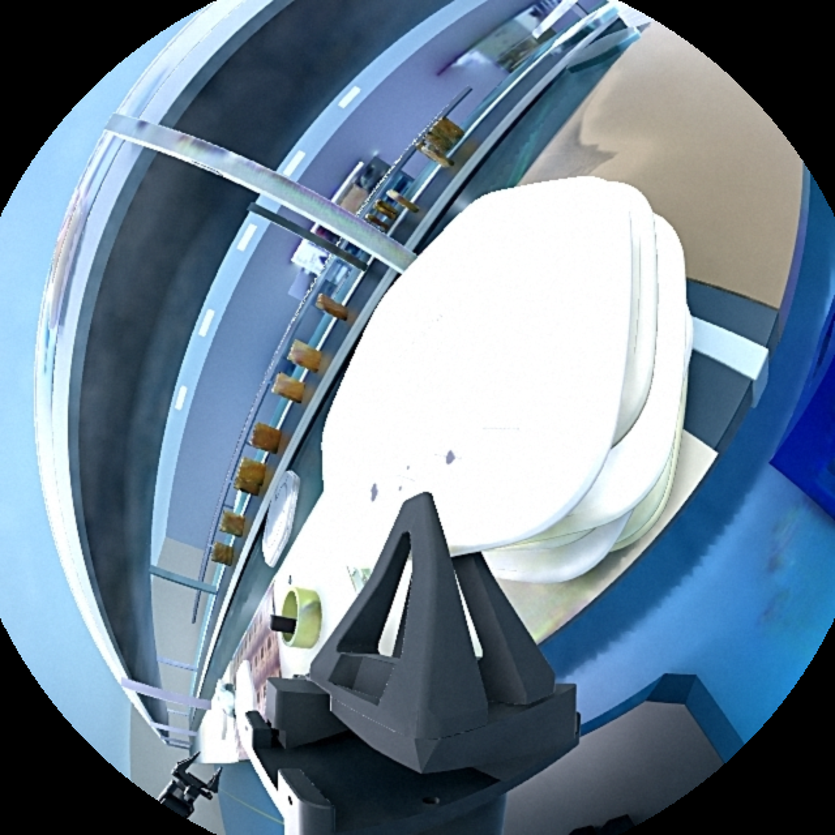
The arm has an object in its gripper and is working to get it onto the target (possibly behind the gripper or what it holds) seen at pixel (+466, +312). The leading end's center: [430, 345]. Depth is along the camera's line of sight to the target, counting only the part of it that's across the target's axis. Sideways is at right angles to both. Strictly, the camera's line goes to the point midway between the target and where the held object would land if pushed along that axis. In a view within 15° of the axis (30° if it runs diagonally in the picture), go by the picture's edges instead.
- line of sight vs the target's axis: 62.9°
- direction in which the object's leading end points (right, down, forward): [0.79, 0.39, 0.48]
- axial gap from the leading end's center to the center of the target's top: 15.8 mm
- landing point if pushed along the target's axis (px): [449, 358]
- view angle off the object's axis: 65.6°
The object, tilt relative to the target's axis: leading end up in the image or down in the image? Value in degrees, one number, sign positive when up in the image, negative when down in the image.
-0.4
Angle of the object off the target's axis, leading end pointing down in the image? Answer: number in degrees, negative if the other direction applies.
+0.4
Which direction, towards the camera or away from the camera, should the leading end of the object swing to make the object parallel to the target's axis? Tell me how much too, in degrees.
0.7° away
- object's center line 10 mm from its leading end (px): [416, 337]
